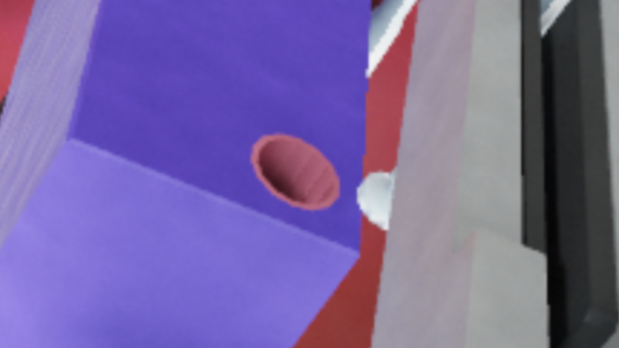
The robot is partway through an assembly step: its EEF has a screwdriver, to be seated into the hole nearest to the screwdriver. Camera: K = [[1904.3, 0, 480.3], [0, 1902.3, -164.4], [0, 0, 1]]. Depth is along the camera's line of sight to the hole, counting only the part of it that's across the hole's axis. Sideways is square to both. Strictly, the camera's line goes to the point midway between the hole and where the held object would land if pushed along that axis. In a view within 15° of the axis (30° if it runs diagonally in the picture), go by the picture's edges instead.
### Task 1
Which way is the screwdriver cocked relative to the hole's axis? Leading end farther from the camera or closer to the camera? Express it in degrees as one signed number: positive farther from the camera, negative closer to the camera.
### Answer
-1
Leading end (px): (383, 208)
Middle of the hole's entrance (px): (295, 171)
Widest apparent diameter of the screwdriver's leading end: 65 px
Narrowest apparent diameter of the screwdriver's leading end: 39 px
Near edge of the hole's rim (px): (279, 193)
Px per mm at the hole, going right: 9.2
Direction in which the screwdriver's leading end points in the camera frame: [-0.52, 0.73, 0.44]

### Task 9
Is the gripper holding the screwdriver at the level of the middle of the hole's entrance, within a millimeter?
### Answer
Yes
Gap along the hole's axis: 1 mm
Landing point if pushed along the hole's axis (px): (381, 212)
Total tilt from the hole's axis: 1°
